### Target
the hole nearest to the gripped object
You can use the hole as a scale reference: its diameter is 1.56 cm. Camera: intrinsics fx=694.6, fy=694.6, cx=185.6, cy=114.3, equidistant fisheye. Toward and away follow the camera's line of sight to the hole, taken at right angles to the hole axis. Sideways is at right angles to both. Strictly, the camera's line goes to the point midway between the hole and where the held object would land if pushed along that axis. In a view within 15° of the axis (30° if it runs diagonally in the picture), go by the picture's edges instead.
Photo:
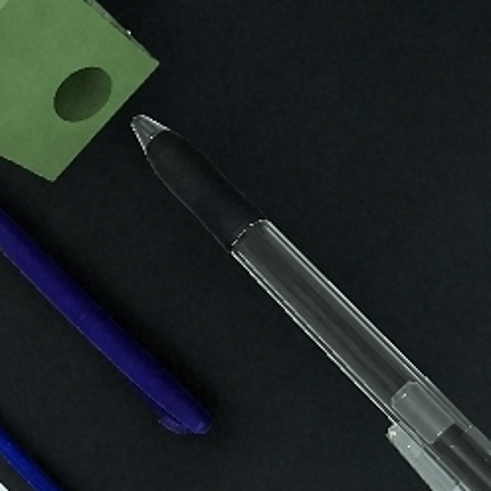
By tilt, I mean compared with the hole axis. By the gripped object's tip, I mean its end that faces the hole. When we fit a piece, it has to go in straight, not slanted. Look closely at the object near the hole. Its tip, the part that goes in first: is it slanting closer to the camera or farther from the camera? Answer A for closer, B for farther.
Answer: A

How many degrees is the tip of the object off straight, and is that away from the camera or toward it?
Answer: 5°, toward the camera

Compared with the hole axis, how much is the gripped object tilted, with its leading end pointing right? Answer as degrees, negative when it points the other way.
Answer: -1

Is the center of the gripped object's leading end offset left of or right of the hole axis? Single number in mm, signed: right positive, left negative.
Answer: 6

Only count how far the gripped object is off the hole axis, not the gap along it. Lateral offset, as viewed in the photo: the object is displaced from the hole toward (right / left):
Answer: Right

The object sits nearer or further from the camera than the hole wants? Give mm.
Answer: Further, 4 mm.

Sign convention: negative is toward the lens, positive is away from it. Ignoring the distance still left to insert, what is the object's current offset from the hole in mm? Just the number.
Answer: 4
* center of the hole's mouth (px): (83, 95)
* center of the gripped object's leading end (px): (137, 120)
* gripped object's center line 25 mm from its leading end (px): (204, 190)

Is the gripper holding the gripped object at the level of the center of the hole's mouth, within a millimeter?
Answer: no
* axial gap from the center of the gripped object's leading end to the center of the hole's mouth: 14 mm
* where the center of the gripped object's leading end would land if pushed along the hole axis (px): (109, 88)
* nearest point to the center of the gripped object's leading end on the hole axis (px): (110, 127)
